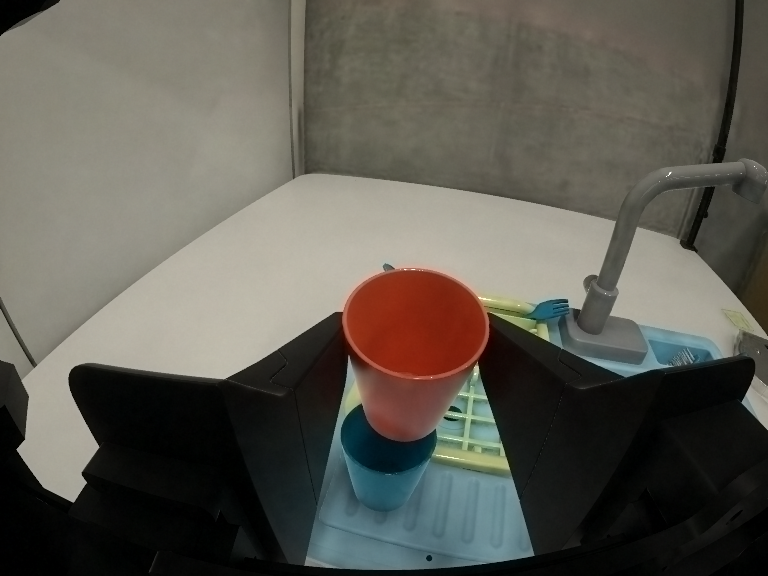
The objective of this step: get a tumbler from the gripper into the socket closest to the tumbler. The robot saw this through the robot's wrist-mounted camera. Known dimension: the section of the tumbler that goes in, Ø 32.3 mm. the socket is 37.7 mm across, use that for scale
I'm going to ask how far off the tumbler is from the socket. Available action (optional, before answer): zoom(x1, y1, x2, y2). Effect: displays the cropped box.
zoom(200, 240, 520, 560)
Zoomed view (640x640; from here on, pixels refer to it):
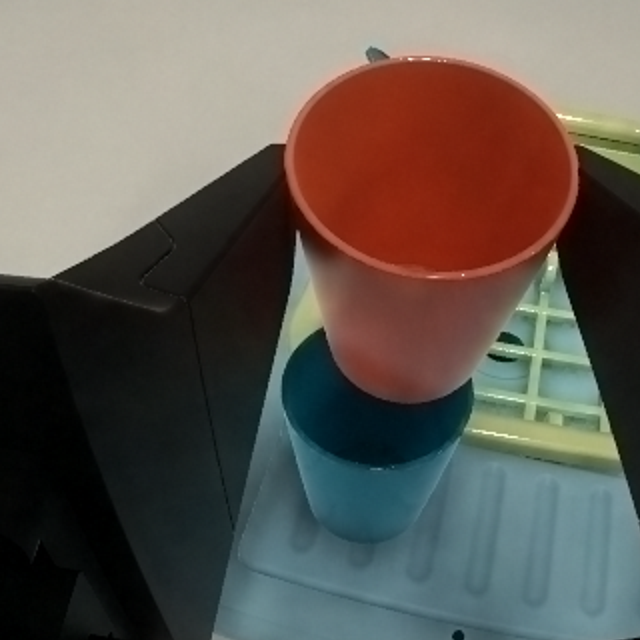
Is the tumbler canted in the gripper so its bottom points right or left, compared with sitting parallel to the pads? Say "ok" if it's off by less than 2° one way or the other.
ok
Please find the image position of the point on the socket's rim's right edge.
[468, 395]
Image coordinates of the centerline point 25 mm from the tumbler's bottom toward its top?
[417, 263]
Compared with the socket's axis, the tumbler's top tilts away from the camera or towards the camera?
towards
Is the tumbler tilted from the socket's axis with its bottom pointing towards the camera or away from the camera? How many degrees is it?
11° away
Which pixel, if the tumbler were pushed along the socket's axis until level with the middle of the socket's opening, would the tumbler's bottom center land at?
[400, 382]
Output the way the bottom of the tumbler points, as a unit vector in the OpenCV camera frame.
[-0.03, 0.72, 0.69]
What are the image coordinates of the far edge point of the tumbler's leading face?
[414, 267]
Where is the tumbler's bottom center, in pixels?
[407, 332]
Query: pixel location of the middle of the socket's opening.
[377, 386]
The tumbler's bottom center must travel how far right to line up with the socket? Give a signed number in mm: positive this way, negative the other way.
-4.6
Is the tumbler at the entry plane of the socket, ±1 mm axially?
no
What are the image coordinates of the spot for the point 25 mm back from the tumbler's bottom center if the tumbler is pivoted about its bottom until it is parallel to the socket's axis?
[419, 241]
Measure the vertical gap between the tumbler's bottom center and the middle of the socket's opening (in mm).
17.6
